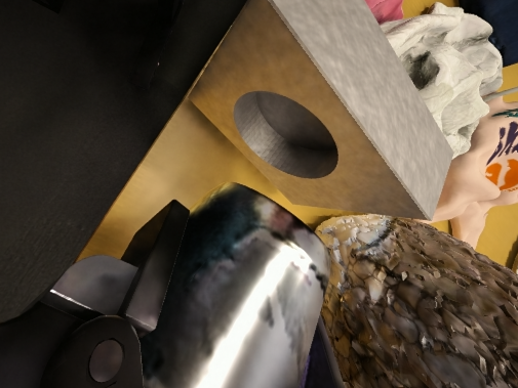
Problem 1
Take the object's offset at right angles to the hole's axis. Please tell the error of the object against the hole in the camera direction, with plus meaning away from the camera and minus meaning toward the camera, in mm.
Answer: -11.4 mm
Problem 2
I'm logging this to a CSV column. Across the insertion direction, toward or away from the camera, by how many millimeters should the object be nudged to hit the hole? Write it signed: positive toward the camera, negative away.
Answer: -11.4
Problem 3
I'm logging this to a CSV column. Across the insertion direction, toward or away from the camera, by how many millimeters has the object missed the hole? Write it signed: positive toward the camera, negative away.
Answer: 11.4
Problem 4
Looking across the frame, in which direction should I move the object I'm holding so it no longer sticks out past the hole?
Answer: To the left.
